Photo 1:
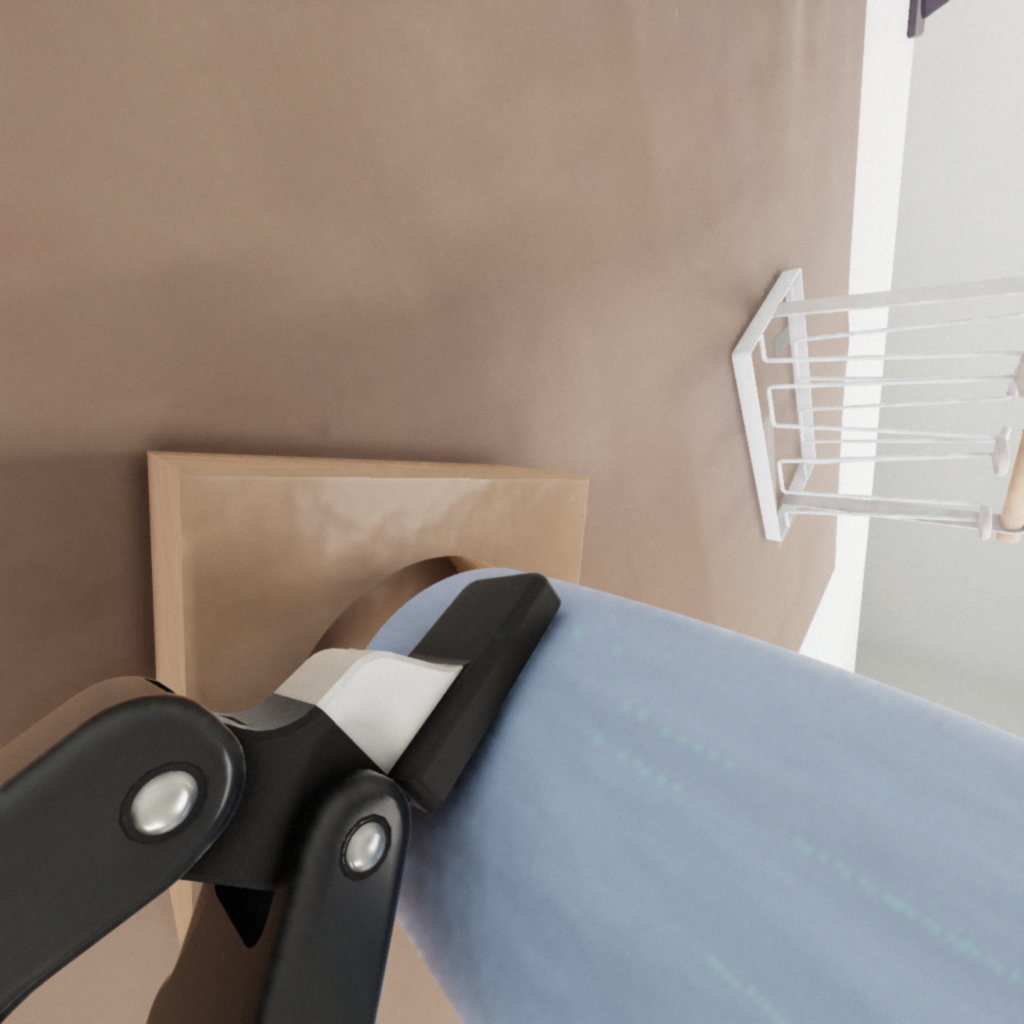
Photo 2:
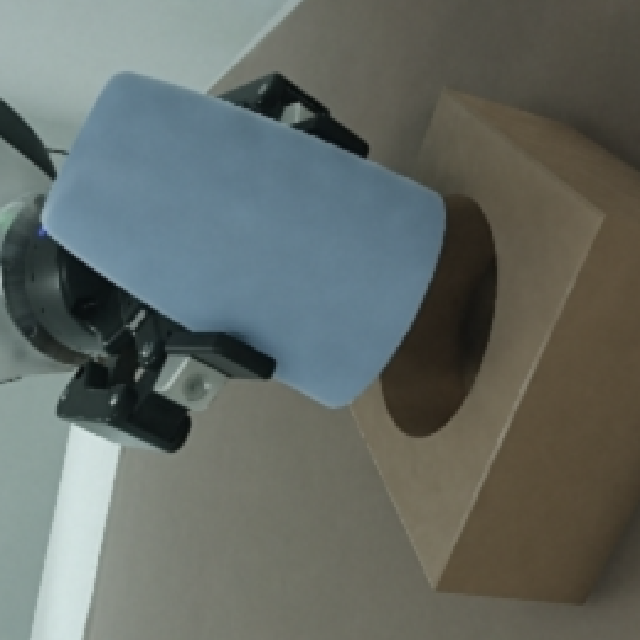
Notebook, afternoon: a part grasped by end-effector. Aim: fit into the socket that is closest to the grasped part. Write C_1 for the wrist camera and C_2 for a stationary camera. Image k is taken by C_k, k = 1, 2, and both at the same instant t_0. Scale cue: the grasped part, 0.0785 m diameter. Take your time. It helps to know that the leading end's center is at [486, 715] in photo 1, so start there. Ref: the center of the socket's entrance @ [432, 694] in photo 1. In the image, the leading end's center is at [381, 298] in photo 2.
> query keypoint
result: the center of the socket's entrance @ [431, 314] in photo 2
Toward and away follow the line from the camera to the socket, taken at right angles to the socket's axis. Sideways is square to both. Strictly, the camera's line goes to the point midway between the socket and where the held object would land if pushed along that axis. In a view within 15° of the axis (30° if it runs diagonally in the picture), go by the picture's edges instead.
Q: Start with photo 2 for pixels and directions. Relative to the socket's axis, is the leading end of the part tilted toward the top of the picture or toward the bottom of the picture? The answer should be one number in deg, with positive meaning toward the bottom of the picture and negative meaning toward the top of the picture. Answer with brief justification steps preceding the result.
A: Leading end at [381, 298]
50 mm back along its center line: [246, 231]
If it were straight, that would be at [236, 268]
The difference has a component of 39.0 px toward the top of the picture
At about 3.18 px/mm, that's 39.0 / 3.18 = 12.3 mm
Its back end leans asin(12.3 / 50) = 14° that way, so its leading end points toward the bottom of the picture
Answer: +14
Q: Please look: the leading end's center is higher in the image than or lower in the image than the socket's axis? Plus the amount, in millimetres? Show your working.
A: Leading end at [381, 298], socket at [431, 314]
Gap along the axis ≈ 21.0 mm
Pushed straight in, it lands at [437, 310]
Its miss has a component of 5.0 px toward the top of the picture
Scale that way ≈ 2.95 px/mm
Offset = 5.0 / 2.95 = 1.7 mm
Answer: Higher, 1.7 mm
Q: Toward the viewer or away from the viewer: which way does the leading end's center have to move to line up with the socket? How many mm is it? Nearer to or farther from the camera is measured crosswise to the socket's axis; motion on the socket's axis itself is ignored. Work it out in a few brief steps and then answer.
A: Photo 2: leading end at [381, 298], socket at [431, 314]
Photo 1: leading end at [486, 715], socket at [432, 694]
Let g be the gap along the axis, d the offset away from photo 2's camera, and s the offset downward in photo 2
s ≈ -1.7 mm
In photo 2 it looks 17.2 mm out along the axis: 0.9 g + 0.44 d = 17.2
In photo 1 it looks -4.1 mm across the axis (down is positive): 0.93 d + 0.37 s = -4.1
Solving: g = 20.9 mm, d = -3.7 mm
Answer: Away, 3.7 mm
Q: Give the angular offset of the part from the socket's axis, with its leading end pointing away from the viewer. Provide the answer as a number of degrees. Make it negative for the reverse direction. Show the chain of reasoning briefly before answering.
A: If it were straight, the part would be seen about 67° from end-on
It's seen about 73° from end-on
Its back end leans 73 - 67 = 6° away from the viewer, so its leading end points toward the viewer
Answer: -6
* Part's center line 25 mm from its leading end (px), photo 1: [543, 755]
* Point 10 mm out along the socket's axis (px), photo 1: [452, 710]
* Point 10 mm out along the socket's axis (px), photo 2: [405, 308]
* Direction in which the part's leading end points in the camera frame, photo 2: [0.86, 0.43, 0.25]
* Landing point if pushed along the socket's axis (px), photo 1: [441, 681]
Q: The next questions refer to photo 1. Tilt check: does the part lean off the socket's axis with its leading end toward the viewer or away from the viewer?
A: Away
